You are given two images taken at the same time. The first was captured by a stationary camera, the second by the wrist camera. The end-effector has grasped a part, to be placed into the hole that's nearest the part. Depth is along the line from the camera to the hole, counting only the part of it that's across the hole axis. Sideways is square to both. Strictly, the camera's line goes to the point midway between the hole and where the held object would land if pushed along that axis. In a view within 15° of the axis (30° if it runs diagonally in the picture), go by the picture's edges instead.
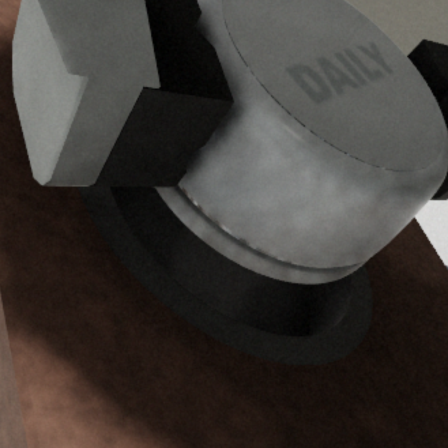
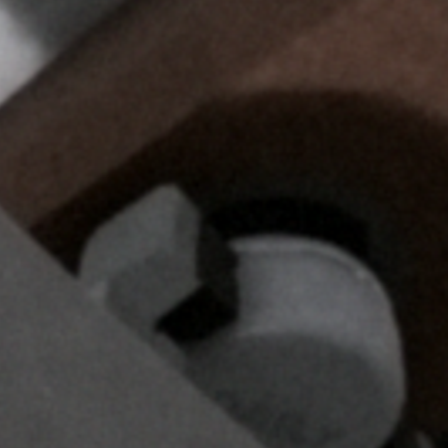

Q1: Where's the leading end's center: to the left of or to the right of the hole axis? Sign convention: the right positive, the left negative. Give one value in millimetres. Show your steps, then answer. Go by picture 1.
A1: Leading end at [265, 167], hole at [243, 214]
Gap along the axis ≈ 9.3 mm
Pushed straight in, it lands at [231, 209]
Its miss has a component of 12.3 px to the left
Scale that way ≈ 6.39 px/mm
Offset = 12.3 / 6.39 = 1.9 mm
Answer: -1.9
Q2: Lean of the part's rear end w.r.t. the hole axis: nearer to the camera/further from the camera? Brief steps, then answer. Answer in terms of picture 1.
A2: If it were straight, the part would be seen about 64° from end-on
It's seen about 54° from end-on
Its rear end leans 64 - 54 = 10° nearer to the camera, so its leading end points further from the camera
Answer: nearer
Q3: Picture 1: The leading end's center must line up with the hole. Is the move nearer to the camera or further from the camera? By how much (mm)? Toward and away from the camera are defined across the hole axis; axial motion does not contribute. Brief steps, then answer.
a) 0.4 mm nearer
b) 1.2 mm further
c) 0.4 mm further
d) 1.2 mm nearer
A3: Picture 1: leading end at [265, 167], hole at [243, 214]
Picture 2: leading end at [268, 335], hole at [259, 306]
Let g be the gap along the axis, d the offset away from picture 1's camera, and s the offset to the right in picture 1
s ≈ -1.9 mm
In picture 1 it looks 7.3 mm out along the axis: 0.86 g + 0.52 d + 0.01 s = 7.3
In picture 2 it looks -0.2 mm across the axis (right is positive): 0.89 d - 0.46 s = -0.2
Solving: g = 9.2 mm, d = -1.2 mm
Answer: b
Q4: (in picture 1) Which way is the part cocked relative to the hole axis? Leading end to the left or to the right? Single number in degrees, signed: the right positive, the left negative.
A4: 1
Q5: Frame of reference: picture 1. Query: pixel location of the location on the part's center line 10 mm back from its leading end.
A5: [302, 117]
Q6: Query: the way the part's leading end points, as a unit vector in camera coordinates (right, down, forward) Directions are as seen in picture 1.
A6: [-0.49, 0.47, 0.74]
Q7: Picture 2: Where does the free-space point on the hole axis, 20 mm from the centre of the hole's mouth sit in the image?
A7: [289, 390]
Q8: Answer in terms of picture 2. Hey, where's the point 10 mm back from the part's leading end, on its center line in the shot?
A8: [273, 377]
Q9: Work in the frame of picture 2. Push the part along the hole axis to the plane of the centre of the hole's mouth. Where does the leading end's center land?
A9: [255, 297]
